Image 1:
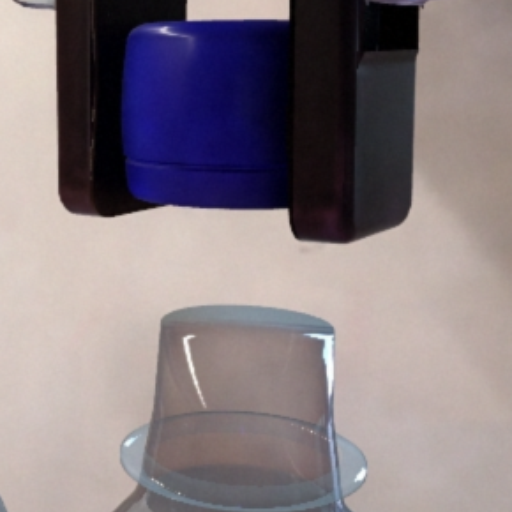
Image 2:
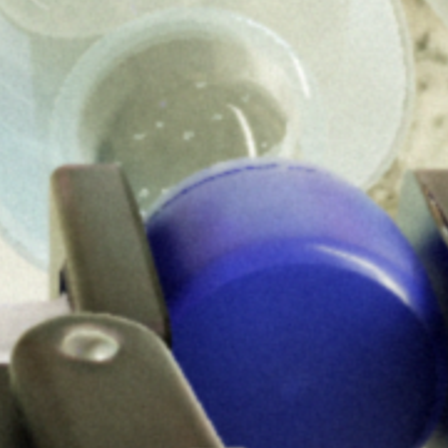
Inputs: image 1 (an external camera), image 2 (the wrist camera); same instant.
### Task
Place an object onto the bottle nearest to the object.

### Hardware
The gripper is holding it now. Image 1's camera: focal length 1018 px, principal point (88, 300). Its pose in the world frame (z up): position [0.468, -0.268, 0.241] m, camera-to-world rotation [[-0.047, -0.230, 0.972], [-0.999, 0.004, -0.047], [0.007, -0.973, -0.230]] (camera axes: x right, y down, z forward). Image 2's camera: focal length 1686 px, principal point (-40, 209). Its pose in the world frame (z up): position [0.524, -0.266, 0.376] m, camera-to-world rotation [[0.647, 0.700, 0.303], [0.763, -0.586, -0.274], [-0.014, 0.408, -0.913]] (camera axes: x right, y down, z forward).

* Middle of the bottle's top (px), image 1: (246, 324)
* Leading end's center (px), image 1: (236, 195)
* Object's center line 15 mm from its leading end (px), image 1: (240, 78)
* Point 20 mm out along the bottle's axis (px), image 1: (253, 172)
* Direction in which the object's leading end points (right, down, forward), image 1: [0.00, 0.97, 0.23]
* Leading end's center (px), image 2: (255, 282)
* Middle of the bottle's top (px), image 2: (206, 203)
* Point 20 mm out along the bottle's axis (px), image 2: (230, 285)
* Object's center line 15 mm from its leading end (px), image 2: (280, 355)
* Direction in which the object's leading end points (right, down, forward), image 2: [0.01, -0.41, 0.91]
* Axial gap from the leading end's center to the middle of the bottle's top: 17 mm
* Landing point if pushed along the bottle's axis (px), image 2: (233, 214)
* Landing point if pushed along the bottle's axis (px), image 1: (231, 318)
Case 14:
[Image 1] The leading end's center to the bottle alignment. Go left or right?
Right
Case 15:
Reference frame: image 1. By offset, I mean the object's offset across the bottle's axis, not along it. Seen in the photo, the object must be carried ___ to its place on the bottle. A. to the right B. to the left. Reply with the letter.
A
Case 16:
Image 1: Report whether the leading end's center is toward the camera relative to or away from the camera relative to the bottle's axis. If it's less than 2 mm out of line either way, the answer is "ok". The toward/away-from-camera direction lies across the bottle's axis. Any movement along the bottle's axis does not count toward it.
Away
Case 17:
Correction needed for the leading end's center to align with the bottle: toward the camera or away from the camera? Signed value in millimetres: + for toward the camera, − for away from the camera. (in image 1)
+3
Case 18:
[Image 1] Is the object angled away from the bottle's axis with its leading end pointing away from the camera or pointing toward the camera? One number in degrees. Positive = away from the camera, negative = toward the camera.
-0.2
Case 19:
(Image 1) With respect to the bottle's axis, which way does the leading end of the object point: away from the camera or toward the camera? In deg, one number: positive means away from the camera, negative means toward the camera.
-0.2
